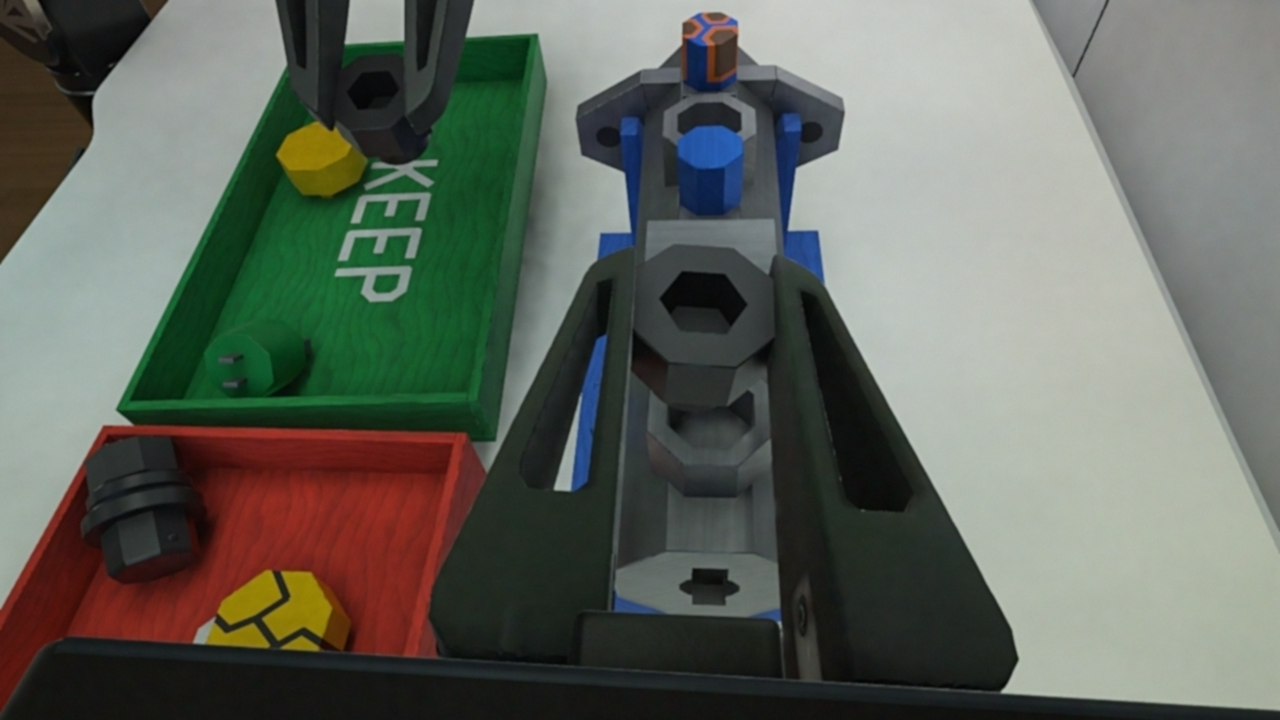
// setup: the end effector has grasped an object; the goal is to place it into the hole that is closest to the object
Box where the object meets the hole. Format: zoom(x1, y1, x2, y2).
zoom(590, 270, 850, 530)
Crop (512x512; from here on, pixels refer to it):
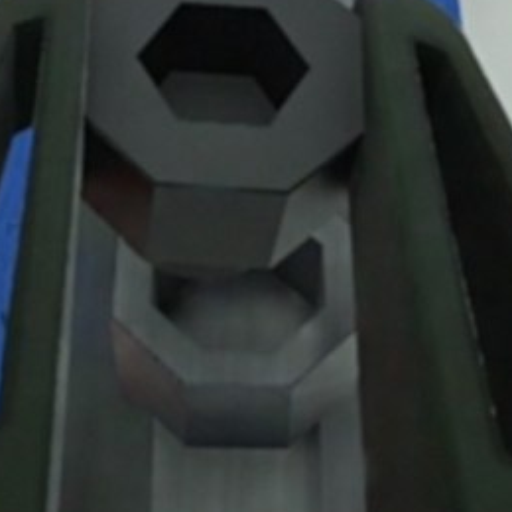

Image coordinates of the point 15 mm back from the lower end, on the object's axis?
[215, 106]

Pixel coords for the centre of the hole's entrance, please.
[237, 274]

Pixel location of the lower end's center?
[198, 203]

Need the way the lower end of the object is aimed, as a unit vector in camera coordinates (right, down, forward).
[-0.04, 0.56, 0.83]

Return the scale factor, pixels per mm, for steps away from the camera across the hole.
8.2

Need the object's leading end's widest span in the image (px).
180 px

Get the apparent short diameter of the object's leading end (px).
148 px

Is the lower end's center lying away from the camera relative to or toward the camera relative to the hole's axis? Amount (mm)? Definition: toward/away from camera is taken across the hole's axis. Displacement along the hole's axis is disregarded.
toward, 3.1 mm

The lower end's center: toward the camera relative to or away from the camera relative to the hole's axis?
toward

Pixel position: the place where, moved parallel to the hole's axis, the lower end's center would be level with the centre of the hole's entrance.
[200, 299]

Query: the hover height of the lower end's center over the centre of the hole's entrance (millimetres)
17.6 mm

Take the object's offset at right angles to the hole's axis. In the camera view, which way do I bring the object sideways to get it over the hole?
To the right

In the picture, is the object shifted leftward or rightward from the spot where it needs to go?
It's shifted leftward.
